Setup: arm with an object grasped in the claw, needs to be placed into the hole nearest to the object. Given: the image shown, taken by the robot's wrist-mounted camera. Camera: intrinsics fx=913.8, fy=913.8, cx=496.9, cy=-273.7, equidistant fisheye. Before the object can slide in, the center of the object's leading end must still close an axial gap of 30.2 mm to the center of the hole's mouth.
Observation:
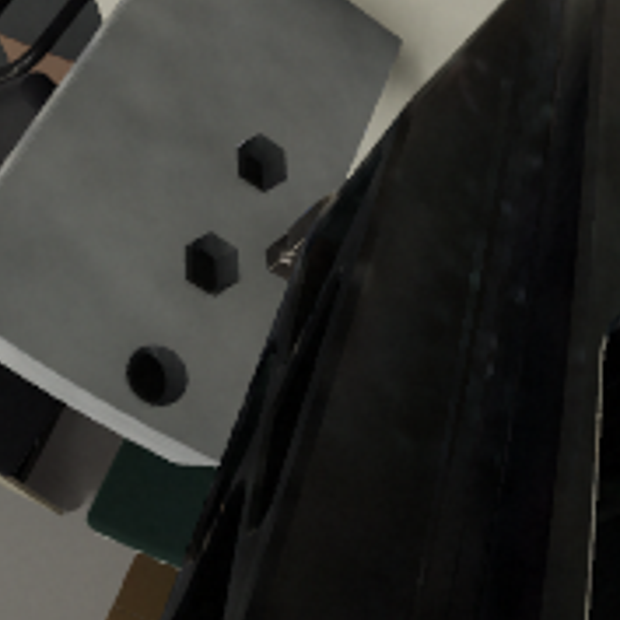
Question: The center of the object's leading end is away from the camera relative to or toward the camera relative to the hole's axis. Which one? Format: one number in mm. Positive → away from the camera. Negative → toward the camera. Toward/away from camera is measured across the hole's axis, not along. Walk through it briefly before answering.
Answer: Leading end at (282, 262), hole at (212, 263)
Gap along the axis ≈ 30.2 mm
Pushed straight in, it lands at (210, 287)
Its miss has a component of 11.1 px toward the camera
Scale that way ≈ 4.46 px/mm
Offset = 11.1 / 4.46 = 2.5 mm
Final answer: -2.5
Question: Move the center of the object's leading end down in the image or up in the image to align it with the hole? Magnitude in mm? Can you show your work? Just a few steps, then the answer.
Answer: Leading end at (282, 262), hole at (212, 263)
Gap along the axis ≈ 30.2 mm
Pushed straight in, it lands at (210, 287)
Its miss has a component of 21.5 px down in the image
Scale that way ≈ 5.03 px/mm
Offset = 21.5 / 5.03 = 4.3 mm
Final answer: up, 4.3 mm
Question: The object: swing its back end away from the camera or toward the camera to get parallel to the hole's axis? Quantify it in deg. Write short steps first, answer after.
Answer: If it were straight, the object would be seen about 30° from end-on
It's seen about 27° from end-on
Its back end leans 30 - 27 = 3° toward the camera, so its leading end points away from the camera
Final answer: away, 3°
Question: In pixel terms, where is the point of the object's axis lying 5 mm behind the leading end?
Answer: (292, 253)
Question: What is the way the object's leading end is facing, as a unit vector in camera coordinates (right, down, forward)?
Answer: [-0.51, 0.72, 0.47]
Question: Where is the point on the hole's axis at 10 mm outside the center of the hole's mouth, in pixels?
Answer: (233, 255)
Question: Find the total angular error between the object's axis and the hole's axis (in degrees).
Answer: 10°
